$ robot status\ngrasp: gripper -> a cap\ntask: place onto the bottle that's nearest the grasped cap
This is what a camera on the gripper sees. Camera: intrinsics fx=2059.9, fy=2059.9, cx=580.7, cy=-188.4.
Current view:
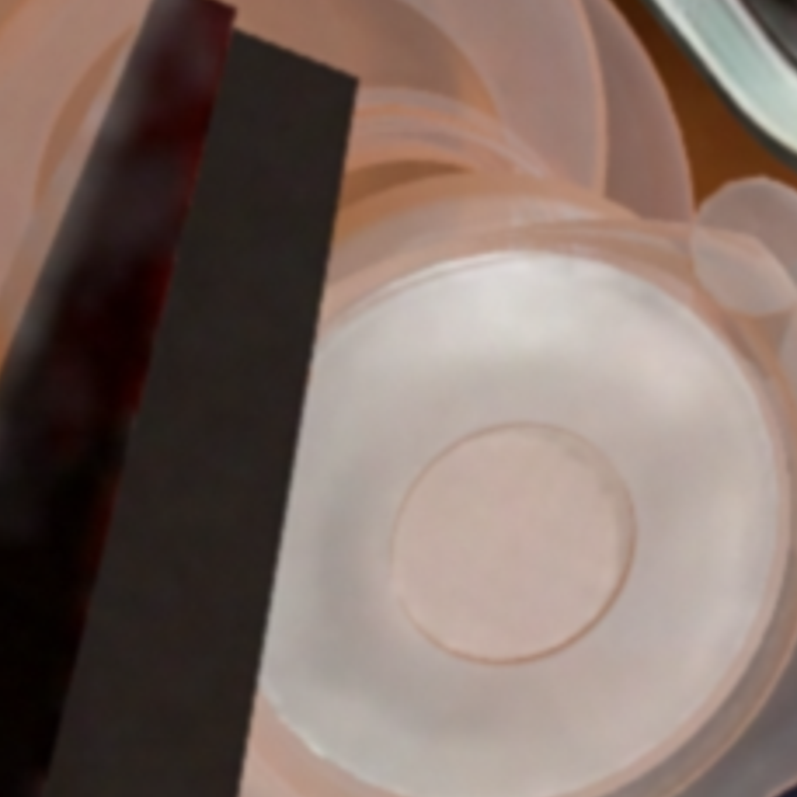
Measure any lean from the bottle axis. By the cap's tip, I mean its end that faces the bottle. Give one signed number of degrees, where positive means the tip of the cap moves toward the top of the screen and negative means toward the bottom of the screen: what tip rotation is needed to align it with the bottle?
-3
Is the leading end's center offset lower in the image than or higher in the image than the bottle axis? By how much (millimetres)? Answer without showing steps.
Higher, 1.5 mm
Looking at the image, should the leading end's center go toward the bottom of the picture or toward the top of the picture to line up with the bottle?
Down
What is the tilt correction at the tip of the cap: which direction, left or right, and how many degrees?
Left, 5°
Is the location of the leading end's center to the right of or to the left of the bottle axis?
Left
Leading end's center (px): (473, 455)
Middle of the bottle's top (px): (399, 361)
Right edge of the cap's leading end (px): (749, 436)
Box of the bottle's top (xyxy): [170, 137, 613, 586]
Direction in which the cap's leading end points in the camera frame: [-0.22, -0.06, 0.97]
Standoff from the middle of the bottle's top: 28.6 mm
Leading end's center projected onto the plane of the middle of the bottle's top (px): (384, 343)
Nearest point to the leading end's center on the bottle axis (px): (491, 475)
